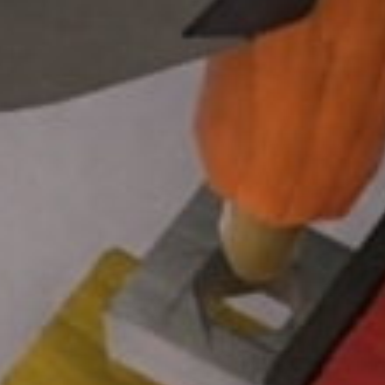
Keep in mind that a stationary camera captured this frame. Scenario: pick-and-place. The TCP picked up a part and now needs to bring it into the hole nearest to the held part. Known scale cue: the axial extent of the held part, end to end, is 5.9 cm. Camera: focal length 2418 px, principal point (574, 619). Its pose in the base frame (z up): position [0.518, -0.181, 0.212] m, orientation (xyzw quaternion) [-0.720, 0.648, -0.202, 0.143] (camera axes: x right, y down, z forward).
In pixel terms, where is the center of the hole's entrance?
(250, 288)
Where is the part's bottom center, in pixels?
(252, 265)
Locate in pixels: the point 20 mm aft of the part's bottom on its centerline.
(295, 116)
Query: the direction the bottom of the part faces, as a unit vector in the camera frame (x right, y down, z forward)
[-0.27, 0.41, 0.87]
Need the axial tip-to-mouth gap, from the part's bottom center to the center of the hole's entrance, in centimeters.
0.32
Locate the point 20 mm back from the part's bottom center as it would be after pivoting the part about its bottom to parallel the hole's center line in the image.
(248, 100)
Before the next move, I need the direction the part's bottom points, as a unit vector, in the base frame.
[0.03, 0.17, -0.98]
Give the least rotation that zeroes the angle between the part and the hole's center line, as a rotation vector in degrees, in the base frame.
[-10, 2, 0]
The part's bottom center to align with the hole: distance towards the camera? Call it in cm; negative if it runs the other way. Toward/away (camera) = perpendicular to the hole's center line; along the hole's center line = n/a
-0.01
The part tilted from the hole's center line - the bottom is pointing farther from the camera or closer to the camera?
farther
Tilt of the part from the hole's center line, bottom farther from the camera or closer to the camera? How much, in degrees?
3 degrees farther
